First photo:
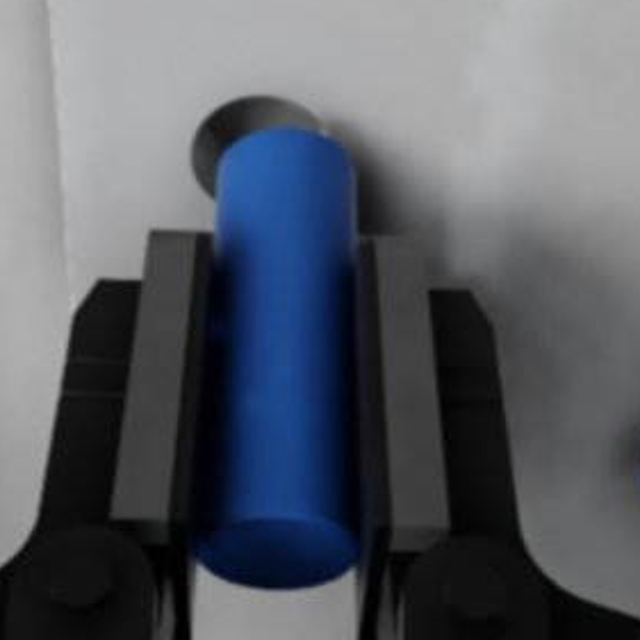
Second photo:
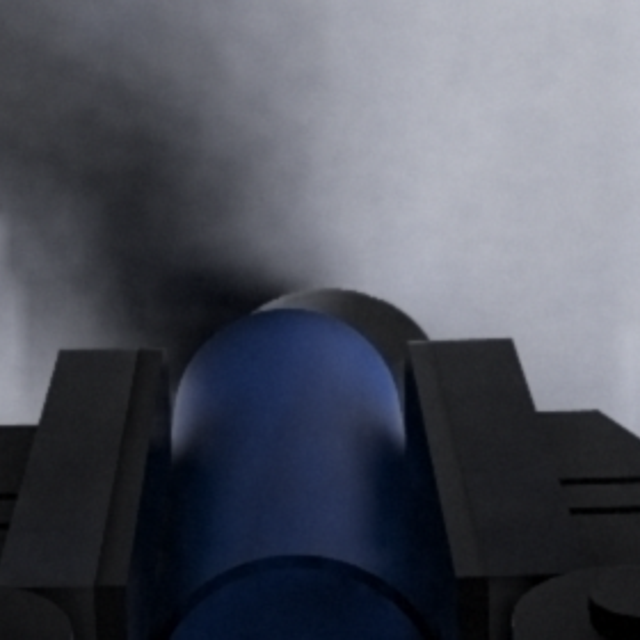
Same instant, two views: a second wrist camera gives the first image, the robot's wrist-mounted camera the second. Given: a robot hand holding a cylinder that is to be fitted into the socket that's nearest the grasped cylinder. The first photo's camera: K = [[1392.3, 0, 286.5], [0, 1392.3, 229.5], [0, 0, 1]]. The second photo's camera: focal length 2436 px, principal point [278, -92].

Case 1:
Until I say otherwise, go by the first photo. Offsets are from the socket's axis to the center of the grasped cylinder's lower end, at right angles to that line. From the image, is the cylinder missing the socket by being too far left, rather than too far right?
No
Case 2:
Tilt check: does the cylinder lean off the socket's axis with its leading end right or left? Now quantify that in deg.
right, 1°
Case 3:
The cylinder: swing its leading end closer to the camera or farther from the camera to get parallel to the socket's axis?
farther
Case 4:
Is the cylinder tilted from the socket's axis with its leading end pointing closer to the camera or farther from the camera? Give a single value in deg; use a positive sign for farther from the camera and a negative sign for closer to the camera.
-15
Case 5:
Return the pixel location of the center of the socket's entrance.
[262, 158]
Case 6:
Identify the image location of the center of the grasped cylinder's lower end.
[286, 172]
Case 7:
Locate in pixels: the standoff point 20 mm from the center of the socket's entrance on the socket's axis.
[259, 257]
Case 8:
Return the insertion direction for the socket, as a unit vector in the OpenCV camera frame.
[0.00, -0.58, 0.82]
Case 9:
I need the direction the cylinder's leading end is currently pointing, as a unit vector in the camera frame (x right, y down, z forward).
[0.02, -0.77, 0.63]
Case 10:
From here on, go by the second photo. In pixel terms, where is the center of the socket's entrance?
[327, 391]
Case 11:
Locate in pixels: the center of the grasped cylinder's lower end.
[287, 416]
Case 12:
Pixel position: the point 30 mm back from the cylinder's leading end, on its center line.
[292, 571]
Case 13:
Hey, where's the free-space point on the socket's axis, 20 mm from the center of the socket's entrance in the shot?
[333, 558]
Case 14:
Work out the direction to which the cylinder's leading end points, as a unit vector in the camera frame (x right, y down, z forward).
[-0.01, -0.10, 0.99]
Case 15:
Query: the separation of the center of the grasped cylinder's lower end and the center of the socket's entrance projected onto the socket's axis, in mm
3.0 mm
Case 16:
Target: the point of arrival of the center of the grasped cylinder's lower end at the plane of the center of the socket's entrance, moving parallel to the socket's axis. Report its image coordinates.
[286, 393]
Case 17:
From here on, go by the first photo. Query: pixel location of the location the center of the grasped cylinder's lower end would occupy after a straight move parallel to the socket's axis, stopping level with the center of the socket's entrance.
[286, 158]
